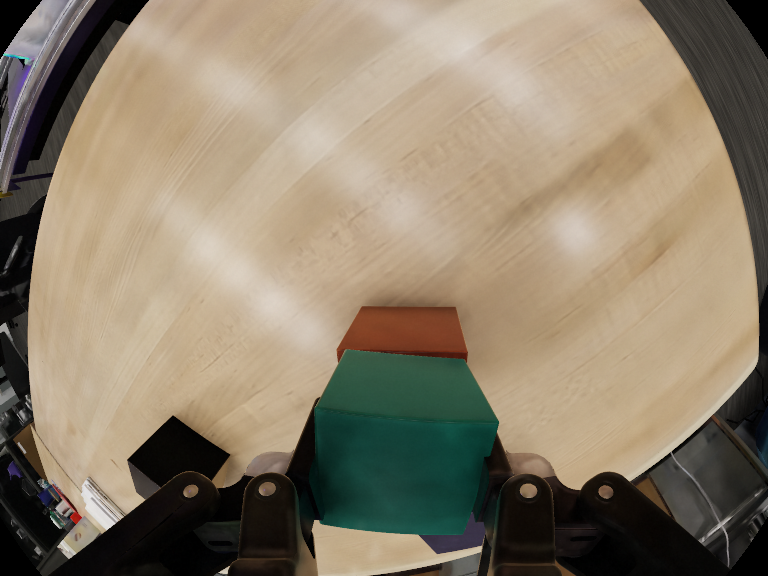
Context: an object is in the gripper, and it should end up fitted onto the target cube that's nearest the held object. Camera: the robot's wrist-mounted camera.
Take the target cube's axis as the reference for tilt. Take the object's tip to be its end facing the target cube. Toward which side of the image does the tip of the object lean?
Left
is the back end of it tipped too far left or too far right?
right
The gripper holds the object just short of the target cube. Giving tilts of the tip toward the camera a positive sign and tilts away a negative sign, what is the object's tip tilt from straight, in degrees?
-9.4°
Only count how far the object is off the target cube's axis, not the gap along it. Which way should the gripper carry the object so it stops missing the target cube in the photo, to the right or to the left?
It should carry it to the right.
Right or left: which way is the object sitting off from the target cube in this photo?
left
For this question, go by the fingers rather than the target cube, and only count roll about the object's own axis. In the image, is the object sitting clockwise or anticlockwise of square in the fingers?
clockwise
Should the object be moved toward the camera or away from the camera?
away from the camera
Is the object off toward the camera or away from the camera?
toward the camera
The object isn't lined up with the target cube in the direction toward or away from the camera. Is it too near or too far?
Too near
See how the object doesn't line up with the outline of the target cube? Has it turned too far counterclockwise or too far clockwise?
clockwise
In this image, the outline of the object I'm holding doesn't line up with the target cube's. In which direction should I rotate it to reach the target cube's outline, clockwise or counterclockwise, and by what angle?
Counterclockwise, 5.8°.
